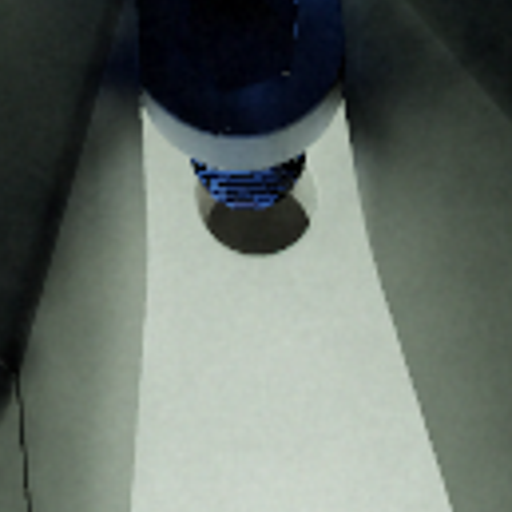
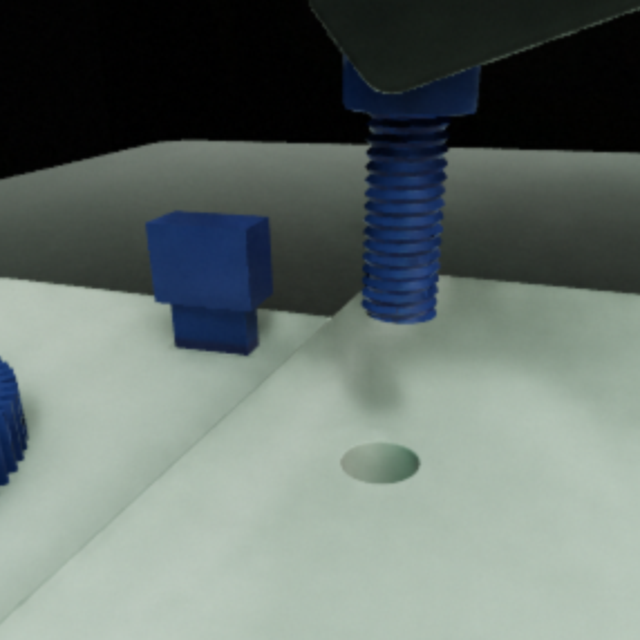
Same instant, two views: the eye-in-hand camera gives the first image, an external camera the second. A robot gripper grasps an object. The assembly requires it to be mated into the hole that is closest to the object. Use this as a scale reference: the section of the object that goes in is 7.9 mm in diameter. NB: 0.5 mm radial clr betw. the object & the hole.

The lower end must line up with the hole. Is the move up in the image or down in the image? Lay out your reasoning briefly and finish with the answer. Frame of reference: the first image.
Lower end at (247, 150), hole at (256, 194)
Gap along the axis ≈ 18.7 mm
Pushed straight in, it lands at (252, 217)
Its miss has a component of 23.2 px down in the image
Scale that way ≈ 13.29 px/mm
Offset = 23.2 / 13.29 = 1.7 mm
=> up
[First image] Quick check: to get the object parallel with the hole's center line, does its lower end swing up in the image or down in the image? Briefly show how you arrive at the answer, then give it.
Lower end at (247, 150)
20 mm back along its center line: (239, 66)
If it were straight, that would be at (240, 56)
The difference has a component of 9.5 px down in the image
At about 16.59 px/mm, that's 9.5 / 16.59 = 0.6 mm
Its top leans asin(0.6 / 20) = 2° that way, so its lower end points up in the image
=> down
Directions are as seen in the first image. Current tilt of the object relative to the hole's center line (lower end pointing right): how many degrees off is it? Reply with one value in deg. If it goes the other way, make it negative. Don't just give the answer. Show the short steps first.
Lower end at (247, 150)
20 mm back along its center line: (239, 66)
If it were straight, that would be at (240, 56)
The difference has a component of 1.5 px left
At about 17.05 px/mm, that's 1.5 / 17.05 = 0.1 mm
Its top leans asin(0.1 / 20) = 0° that way
=> 0
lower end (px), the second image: (398, 310)
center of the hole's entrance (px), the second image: (380, 460)
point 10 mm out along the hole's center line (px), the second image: (381, 383)
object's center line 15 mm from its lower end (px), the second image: (406, 164)
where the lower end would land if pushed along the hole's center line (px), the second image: (395, 463)
